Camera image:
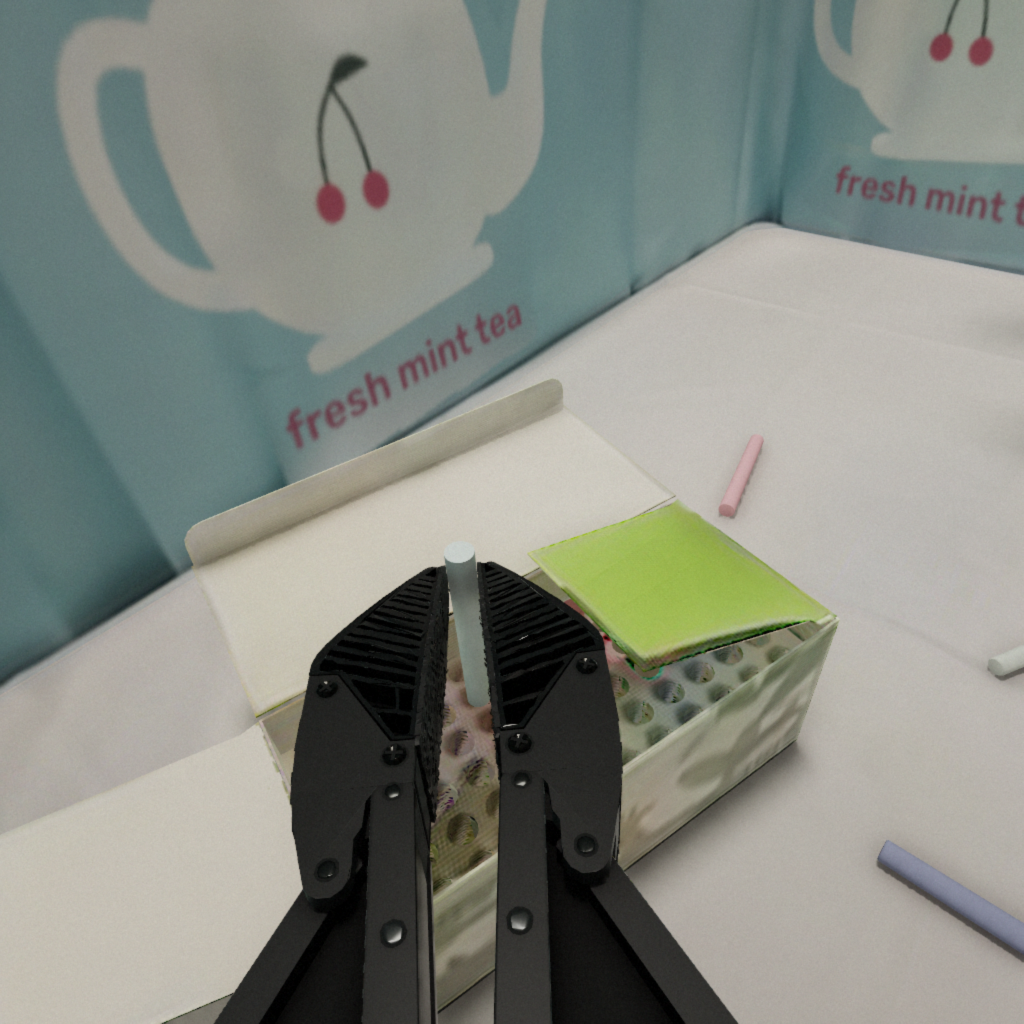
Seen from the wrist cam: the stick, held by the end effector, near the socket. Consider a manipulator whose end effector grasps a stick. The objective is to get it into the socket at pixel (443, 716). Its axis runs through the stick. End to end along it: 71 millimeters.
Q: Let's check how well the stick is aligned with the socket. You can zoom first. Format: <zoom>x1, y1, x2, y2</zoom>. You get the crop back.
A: <zoom>390, 620, 550, 780</zoom>
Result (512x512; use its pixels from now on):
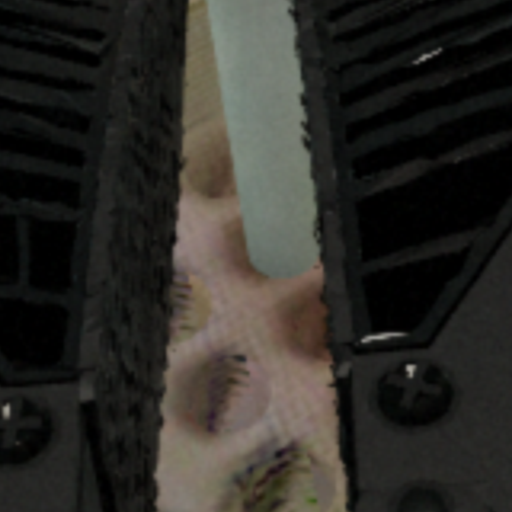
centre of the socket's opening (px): (171, 307)
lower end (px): (284, 249)
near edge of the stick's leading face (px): (292, 280)
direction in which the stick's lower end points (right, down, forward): [0.05, 0.75, 0.66]
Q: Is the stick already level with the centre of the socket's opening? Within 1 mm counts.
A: yes
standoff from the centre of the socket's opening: 1 mm
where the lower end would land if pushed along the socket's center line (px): (285, 252)
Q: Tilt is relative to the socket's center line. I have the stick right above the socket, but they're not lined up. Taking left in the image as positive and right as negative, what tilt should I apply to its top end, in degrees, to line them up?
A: 1.5°
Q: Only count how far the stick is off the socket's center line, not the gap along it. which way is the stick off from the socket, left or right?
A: right
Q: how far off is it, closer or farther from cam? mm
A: farther, 3 mm
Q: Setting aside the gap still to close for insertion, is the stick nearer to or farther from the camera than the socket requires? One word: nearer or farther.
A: farther
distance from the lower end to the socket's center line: 13 mm
